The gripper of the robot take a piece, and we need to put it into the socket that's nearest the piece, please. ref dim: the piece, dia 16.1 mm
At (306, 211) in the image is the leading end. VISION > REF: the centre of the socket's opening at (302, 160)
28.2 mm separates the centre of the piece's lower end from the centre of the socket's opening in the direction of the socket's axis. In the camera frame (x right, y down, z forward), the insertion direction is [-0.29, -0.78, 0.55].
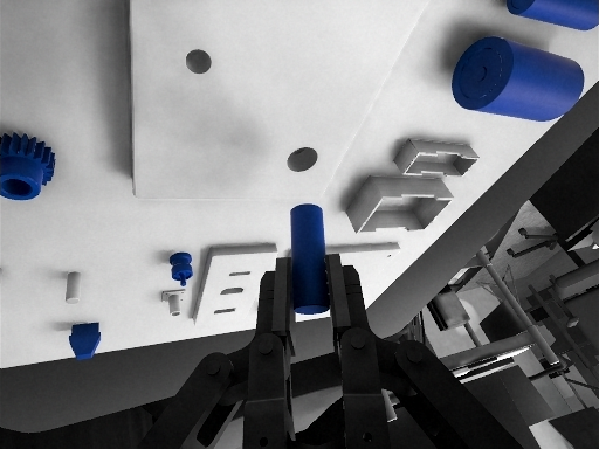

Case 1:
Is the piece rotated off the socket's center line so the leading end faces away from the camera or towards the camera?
Towards
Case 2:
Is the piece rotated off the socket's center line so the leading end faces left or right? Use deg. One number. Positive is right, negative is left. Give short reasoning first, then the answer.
Leading end at (306, 211)
30 mm back along its center line: (309, 268)
If it were straight, that would be at (326, 262)
The difference has a component of 18.1 px left
At about 2.2 px/mm, that's 18.1 / 2.2 = 8.2 mm
Its back end leans asin(8.2 / 30) = 16° that way, so its leading end points right
Answer: +16
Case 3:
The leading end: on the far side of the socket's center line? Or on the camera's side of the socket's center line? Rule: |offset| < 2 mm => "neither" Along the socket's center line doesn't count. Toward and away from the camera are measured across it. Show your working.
Leading end at (306, 211), socket at (302, 160)
Gap along the axis ≈ 28.2 mm
Pushed straight in, it lands at (290, 171)
Its miss has a component of 6.4 px away from the camera
Scale that way ≈ 1.28 px/mm
Offset = 6.4 / 1.28 = 5.0 mm
Answer: Far side
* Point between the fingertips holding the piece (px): (309, 280)
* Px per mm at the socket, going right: 1.9
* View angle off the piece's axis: 60°
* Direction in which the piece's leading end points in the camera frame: [-0.04, -0.88, 0.47]
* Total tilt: 16°
